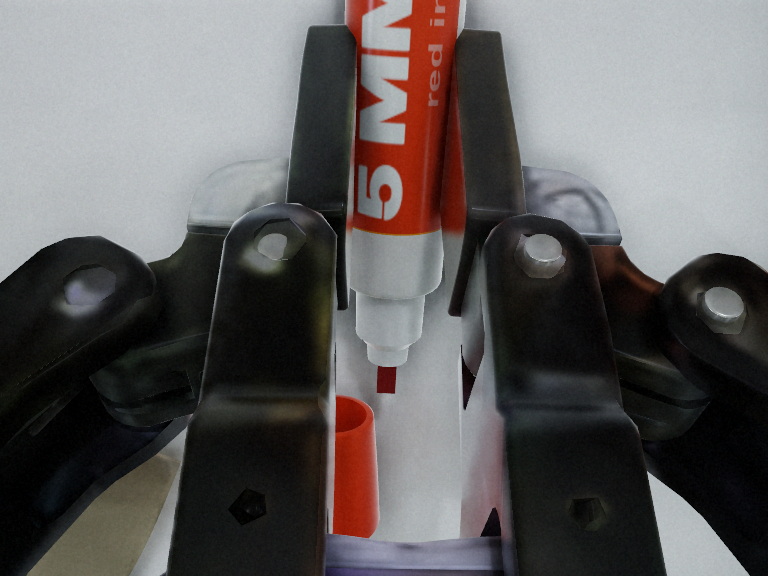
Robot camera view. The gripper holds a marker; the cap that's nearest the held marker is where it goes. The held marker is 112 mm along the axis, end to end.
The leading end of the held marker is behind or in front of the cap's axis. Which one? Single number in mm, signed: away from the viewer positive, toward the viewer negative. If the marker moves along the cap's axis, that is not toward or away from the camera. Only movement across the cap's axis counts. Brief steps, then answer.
Leading end at (385,388), cap at (333,414)
Gap along the axis ≈ 7.0 mm
Pushed straight in, it lands at (384,423)
Its miss has a component of 7.6 px toward the viewer
Scale that way ≈ 3.01 px/mm
Offset = 7.6 / 3.01 = 2.5 mm
So: -2.5
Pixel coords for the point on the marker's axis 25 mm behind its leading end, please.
(392,254)
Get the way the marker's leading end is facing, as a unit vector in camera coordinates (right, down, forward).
[-0.04, 0.92, 0.39]
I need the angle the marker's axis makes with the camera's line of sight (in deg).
60
